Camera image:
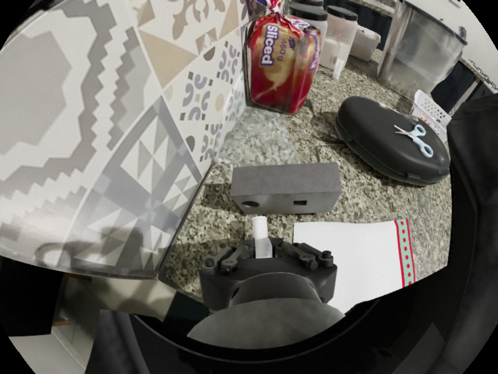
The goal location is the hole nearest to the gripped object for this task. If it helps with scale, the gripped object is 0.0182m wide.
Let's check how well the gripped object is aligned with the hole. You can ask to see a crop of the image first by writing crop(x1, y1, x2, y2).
crop(190, 180, 290, 280)
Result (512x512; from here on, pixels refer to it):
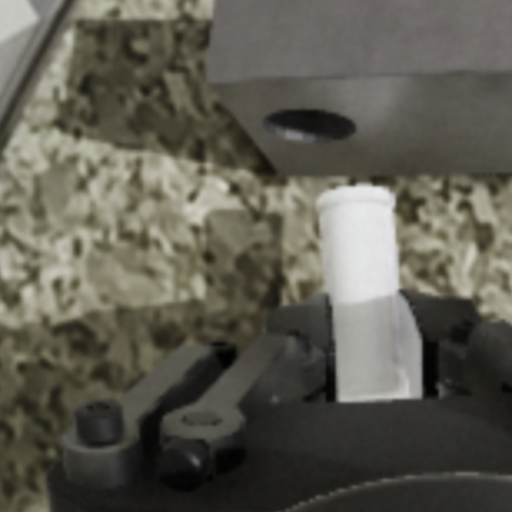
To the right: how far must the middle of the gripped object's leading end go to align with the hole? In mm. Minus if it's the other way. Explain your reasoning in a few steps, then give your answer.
Leading end at (354, 196), hole at (309, 126)
Gap along the axis ≈ 16.4 mm
Pushed straight in, it lands at (357, 132)
Its miss has a component of 48.4 px to the right
Scale that way ≈ 4.12 px/mm
Offset = 48.4 / 4.12 = 11.7 mm
So: -11.7
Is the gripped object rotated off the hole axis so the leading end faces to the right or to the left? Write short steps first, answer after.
Leading end at (354, 196)
30 mm back along its center line: (364, 319)
If it were straight, that would be at (349, 320)
The difference has a component of 14.9 px to the right
At about 4.35 px/mm, that's 14.9 / 4.35 = 3.4 mm
Its tail end leans asin(3.4 / 30) = 7° that way, so its leading end points to the left
So: Left
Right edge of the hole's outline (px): (357, 128)
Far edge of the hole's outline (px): (309, 141)
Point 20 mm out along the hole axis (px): (304, 205)
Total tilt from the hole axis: 7°
